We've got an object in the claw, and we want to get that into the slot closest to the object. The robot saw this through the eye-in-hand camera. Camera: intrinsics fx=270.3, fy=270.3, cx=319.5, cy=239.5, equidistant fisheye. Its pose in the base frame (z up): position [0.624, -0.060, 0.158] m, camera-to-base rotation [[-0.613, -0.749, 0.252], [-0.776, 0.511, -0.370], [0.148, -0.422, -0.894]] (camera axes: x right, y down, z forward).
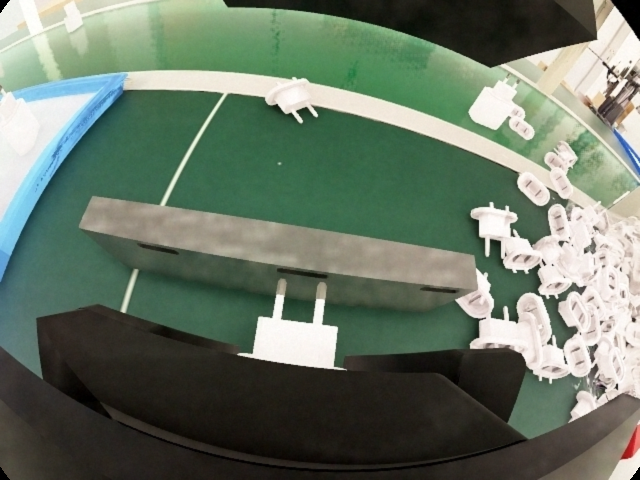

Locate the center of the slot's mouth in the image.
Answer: [302, 273]

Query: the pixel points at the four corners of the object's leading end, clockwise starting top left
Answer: [277, 277], [325, 281], [327, 283], [280, 279]

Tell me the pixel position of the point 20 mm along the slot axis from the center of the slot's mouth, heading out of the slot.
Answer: [296, 319]

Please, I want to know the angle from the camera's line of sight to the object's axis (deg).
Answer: 79

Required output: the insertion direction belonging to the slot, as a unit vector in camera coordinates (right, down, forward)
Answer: [0.09, -0.89, 0.44]

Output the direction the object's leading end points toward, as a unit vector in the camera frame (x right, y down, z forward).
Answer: [0.12, -0.93, 0.34]

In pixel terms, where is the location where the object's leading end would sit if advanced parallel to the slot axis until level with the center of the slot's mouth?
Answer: [303, 273]

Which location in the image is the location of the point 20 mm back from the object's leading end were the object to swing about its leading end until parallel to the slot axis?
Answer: [296, 327]

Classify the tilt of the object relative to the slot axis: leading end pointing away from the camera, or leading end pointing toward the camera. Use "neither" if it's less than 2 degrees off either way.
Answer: toward

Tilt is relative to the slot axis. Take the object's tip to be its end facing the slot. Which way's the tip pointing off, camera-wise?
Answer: Toward the camera.

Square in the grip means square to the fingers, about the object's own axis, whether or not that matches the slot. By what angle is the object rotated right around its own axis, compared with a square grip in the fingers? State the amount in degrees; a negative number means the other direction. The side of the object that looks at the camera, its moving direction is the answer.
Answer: -18

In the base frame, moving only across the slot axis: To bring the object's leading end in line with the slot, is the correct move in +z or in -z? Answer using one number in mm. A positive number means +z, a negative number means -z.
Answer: -0.1

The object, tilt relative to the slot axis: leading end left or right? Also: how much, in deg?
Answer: 1 degree right

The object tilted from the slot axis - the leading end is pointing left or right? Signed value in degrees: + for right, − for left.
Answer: 1

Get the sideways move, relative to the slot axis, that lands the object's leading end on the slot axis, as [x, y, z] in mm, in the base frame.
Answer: [0.3, 0.3, -0.1]

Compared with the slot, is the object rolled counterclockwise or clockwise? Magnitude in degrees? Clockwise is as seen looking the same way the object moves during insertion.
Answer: 19 degrees counterclockwise

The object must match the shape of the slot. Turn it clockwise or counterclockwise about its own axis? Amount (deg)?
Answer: 19 degrees clockwise

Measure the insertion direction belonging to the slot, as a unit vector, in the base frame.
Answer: [0.72, -0.69, 0.00]

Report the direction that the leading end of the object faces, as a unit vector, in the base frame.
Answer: [0.71, -0.70, 0.10]

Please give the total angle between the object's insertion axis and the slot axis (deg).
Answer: 6
